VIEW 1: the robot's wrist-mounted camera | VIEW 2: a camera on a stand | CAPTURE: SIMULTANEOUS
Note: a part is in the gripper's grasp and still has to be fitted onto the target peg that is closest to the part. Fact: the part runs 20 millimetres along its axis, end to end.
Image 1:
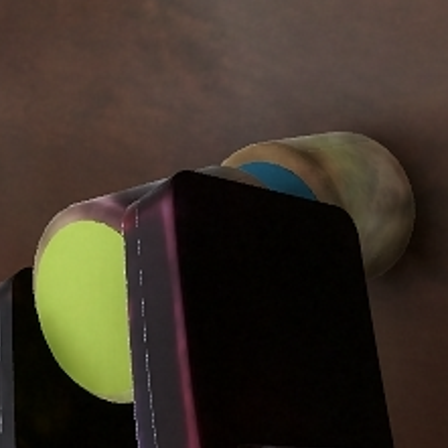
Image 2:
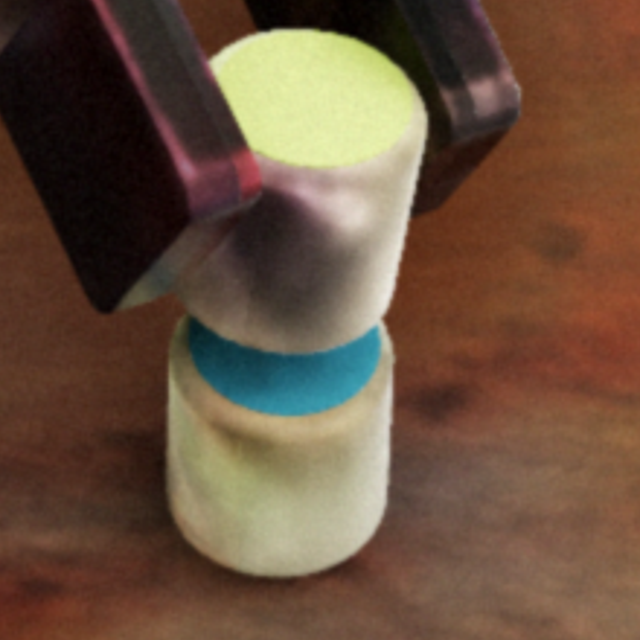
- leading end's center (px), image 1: x=235, y=252
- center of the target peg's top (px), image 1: x=266, y=227
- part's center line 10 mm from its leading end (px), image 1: x=167, y=278
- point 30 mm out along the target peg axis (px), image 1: x=81, y=275
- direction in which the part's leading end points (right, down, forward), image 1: [0.62, -0.13, 0.77]
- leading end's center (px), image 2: x=277, y=279
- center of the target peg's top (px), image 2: x=281, y=348
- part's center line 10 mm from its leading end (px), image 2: x=295, y=188
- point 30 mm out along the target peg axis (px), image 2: x=289, y=99
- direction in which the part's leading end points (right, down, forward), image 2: [-0.15, 0.69, 0.71]
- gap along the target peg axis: 6.6 mm
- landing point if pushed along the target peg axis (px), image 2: x=275, y=333
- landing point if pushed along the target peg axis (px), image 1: x=269, y=243

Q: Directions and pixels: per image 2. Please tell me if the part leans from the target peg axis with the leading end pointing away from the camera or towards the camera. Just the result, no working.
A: towards

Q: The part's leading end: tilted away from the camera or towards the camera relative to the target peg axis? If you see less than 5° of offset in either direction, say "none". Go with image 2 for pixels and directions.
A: towards

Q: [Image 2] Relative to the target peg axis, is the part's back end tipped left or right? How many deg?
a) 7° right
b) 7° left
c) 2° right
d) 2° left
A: a

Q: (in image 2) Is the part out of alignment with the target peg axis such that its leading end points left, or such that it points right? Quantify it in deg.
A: 7° left

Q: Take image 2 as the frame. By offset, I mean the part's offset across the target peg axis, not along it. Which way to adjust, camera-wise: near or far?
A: Near.
